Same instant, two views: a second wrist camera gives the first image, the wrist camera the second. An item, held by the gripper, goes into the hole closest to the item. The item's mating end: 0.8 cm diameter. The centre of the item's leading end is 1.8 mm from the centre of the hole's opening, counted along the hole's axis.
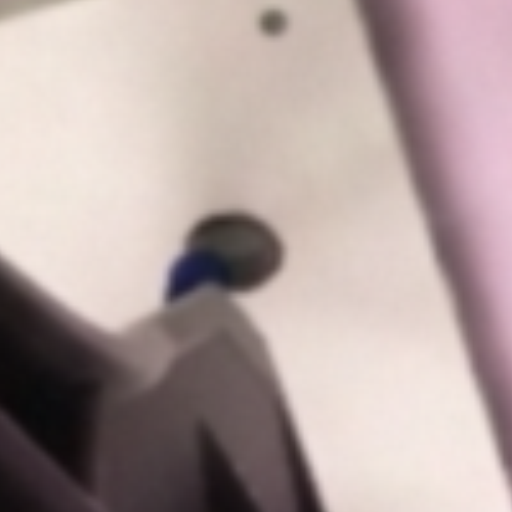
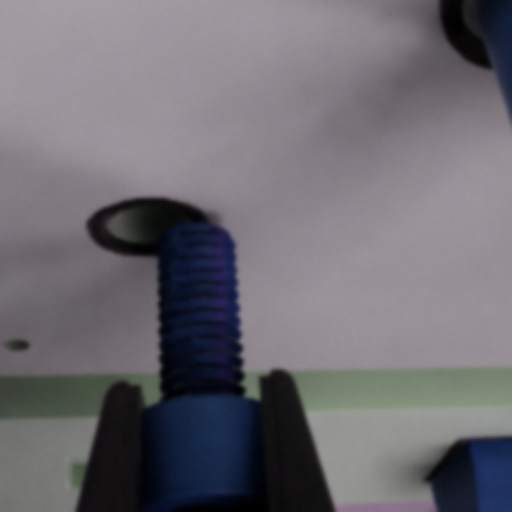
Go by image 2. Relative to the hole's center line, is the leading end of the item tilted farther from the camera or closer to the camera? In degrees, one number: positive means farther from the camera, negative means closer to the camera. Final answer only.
-3.2
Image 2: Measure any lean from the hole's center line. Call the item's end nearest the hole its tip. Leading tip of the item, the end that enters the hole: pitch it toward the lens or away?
Away
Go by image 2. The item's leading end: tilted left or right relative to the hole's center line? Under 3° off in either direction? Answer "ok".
ok
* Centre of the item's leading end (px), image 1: (200, 276)
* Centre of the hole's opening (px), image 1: (233, 253)
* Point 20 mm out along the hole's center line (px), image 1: (225, 351)
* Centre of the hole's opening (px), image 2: (149, 228)
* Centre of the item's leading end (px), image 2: (196, 240)
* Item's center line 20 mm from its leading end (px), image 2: (205, 450)
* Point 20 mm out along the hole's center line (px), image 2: (152, 430)
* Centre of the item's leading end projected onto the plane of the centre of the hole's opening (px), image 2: (195, 224)
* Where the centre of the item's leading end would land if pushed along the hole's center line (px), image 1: (201, 268)
